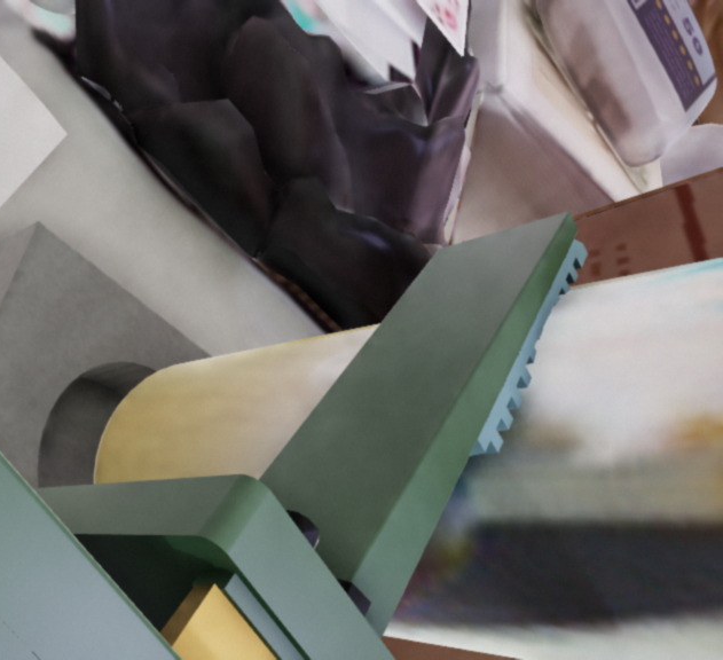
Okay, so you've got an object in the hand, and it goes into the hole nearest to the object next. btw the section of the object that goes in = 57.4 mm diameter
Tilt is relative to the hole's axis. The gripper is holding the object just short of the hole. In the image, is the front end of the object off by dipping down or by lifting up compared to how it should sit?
up

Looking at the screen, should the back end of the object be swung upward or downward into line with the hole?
upward

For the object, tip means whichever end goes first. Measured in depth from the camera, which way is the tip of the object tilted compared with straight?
Away from the camera

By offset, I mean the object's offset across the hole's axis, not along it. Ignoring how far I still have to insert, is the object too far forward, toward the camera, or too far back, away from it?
It's too far back.

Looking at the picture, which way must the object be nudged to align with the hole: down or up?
Up

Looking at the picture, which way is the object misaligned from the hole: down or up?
Down
